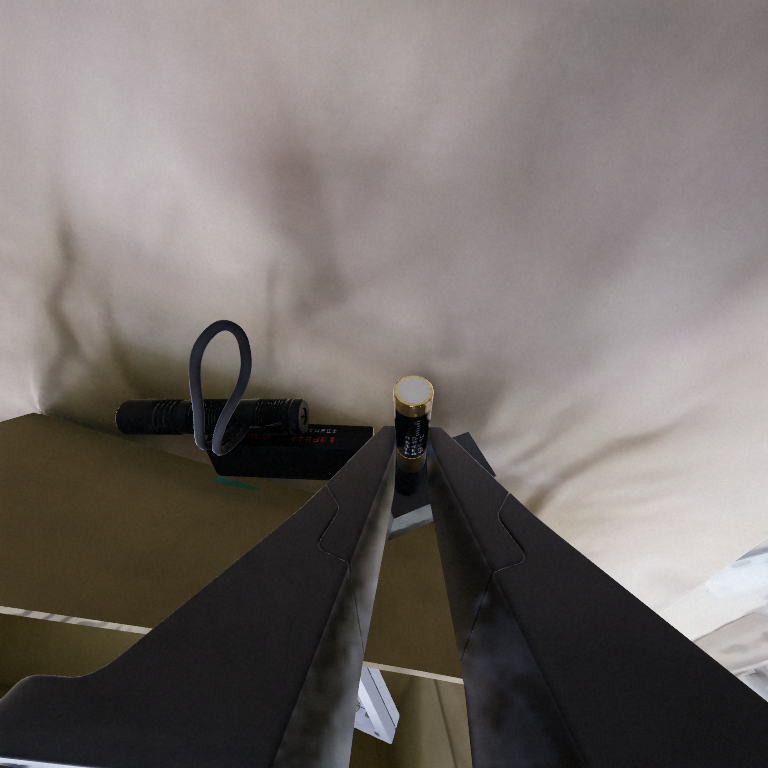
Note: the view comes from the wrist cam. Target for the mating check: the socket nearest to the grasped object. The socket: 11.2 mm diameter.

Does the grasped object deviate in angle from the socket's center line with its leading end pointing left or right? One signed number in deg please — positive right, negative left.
5.7

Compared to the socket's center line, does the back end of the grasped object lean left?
Yes

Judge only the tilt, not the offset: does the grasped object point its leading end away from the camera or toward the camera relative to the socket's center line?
Away

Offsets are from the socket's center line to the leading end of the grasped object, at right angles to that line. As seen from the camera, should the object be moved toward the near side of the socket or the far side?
near

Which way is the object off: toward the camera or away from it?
Away from the camera, 4 mm.

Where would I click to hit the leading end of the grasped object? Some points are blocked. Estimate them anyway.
(410, 461)

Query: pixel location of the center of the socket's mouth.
(406, 480)

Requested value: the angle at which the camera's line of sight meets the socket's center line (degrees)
21.0°

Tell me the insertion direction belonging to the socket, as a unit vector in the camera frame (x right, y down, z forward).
[-0.05, 0.61, 0.79]

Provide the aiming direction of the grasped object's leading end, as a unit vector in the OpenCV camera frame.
[0.06, 0.61, 0.79]

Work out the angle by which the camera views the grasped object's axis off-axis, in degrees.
23.2°

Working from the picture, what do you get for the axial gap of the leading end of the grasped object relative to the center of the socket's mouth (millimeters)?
8 mm

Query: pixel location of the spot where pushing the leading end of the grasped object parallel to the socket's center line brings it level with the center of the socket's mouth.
(408, 469)

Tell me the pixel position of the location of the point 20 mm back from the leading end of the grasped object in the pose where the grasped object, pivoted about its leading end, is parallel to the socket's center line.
(418, 435)

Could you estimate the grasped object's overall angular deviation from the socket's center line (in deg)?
6.0°
